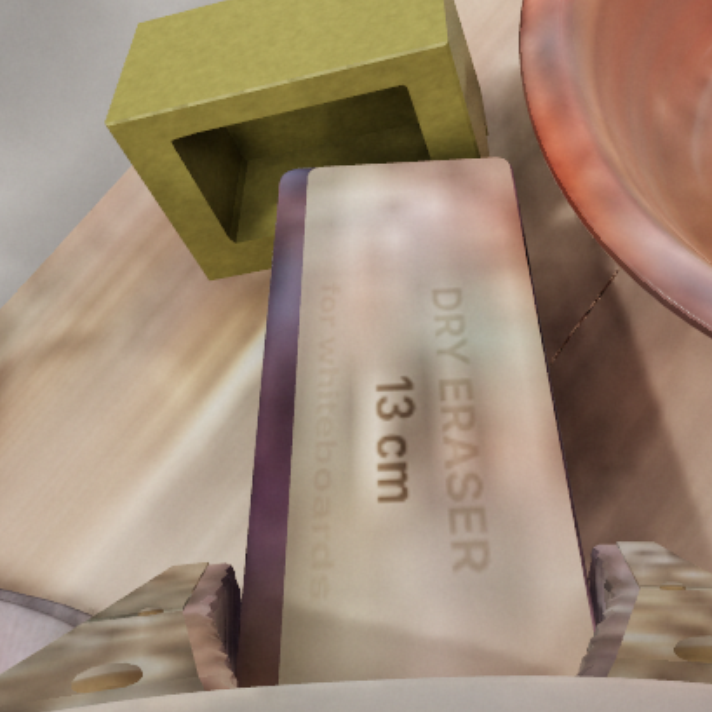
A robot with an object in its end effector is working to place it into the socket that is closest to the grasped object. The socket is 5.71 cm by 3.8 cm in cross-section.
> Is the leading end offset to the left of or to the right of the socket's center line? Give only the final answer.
Right

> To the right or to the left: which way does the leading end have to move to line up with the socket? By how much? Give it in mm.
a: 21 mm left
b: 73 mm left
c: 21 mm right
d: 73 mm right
a

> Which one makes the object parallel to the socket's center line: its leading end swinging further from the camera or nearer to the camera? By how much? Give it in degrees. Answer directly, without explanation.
1° further

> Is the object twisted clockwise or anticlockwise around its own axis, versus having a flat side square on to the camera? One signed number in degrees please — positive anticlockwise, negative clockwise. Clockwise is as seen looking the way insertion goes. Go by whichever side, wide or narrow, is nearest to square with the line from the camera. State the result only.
+1

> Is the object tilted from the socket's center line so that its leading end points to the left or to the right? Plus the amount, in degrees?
0°

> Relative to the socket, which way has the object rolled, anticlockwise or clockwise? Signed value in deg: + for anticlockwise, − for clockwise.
-13

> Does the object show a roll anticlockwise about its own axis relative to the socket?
No

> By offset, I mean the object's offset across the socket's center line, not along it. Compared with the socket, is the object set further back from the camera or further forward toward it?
Further back

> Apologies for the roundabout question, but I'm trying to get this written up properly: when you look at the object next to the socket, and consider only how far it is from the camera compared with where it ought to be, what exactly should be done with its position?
Move it closer to the camera

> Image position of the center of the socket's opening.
[311, 170]

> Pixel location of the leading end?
[398, 210]

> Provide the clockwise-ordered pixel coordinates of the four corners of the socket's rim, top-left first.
[168, 139], [406, 83], [445, 200], [232, 244]

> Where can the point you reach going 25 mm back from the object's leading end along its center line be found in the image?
[401, 291]

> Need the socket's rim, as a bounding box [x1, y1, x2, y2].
[168, 83, 445, 244]

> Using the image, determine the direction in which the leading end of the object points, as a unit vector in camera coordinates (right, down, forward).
[-0.02, -0.71, 0.71]

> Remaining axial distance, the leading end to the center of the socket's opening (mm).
4 mm

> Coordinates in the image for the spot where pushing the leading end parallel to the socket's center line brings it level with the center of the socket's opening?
[397, 199]

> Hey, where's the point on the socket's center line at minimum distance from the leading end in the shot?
[311, 181]
